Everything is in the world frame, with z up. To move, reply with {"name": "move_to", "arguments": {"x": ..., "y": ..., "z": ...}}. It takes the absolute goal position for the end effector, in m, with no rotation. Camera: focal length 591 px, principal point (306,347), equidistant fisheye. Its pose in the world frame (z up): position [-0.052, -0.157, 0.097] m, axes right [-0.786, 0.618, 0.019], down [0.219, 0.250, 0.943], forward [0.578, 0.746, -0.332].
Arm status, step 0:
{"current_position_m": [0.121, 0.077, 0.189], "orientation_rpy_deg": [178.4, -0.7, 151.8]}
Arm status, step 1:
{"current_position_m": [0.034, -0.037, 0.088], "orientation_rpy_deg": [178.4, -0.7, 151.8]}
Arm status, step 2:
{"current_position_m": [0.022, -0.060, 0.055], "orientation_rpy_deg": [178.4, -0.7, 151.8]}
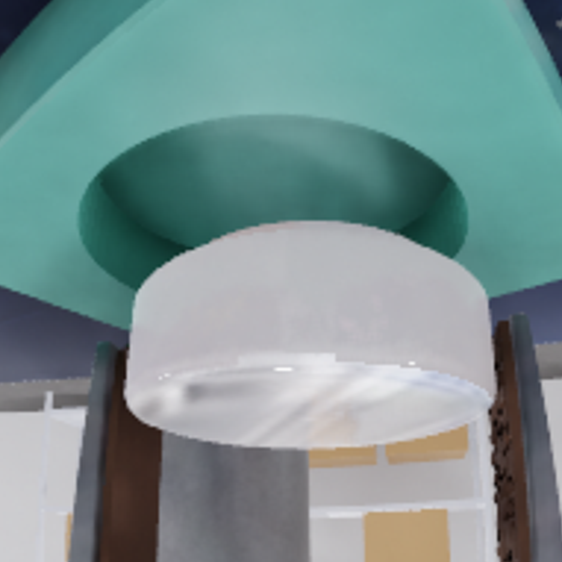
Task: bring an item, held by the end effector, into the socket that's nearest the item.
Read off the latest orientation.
[178.4, -0.7, 151.8]

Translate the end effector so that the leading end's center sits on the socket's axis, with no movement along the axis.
{"name": "move_to", "arguments": {"x": 0.018, "y": -0.078, "z": 0.055}}

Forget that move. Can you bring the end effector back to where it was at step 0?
{"name": "move_to", "arguments": {"x": 0.121, "y": 0.077, "z": 0.189}}
